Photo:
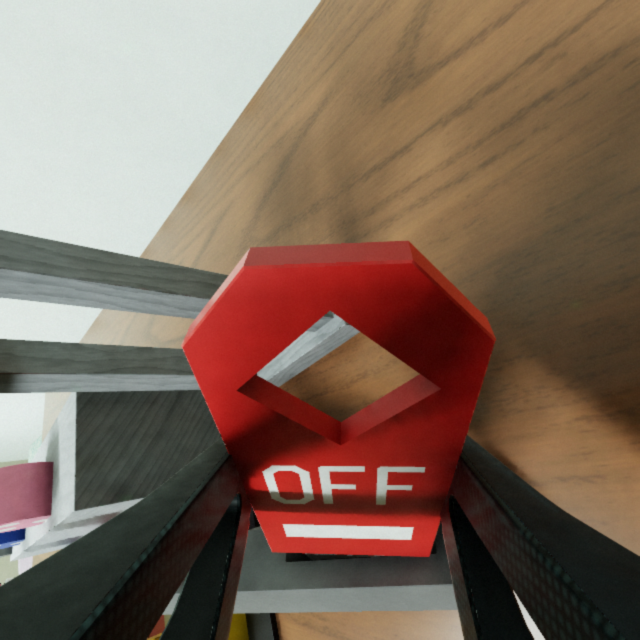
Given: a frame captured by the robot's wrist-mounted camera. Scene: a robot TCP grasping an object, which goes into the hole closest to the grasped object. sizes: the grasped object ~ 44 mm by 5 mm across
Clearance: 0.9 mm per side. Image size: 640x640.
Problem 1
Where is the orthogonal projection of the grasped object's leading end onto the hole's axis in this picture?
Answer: (349, 536)
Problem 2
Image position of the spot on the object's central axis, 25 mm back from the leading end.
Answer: (346, 506)
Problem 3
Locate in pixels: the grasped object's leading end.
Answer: (349, 545)
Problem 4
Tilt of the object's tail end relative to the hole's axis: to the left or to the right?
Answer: Right
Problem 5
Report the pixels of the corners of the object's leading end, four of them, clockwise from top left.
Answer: (274, 533), (427, 537), (430, 557), (271, 552)
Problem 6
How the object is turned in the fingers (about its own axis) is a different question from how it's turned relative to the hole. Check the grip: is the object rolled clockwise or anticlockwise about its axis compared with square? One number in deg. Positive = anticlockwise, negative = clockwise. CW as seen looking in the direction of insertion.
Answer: -1
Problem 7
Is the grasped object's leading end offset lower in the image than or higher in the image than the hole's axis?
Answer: Lower
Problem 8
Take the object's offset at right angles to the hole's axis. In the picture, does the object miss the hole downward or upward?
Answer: It misses downward in the picture.
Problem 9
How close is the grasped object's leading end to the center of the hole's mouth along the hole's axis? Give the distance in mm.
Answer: 6.8 mm
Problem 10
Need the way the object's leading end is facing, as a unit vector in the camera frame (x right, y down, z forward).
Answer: [0.08, 0.76, 0.65]
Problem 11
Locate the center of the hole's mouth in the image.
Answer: (356, 545)
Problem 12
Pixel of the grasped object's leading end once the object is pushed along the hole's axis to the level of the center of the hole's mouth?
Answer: (356, 553)
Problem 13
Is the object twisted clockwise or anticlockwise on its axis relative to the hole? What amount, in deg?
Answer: 1° anticlockwise
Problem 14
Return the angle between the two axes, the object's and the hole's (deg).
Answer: 16
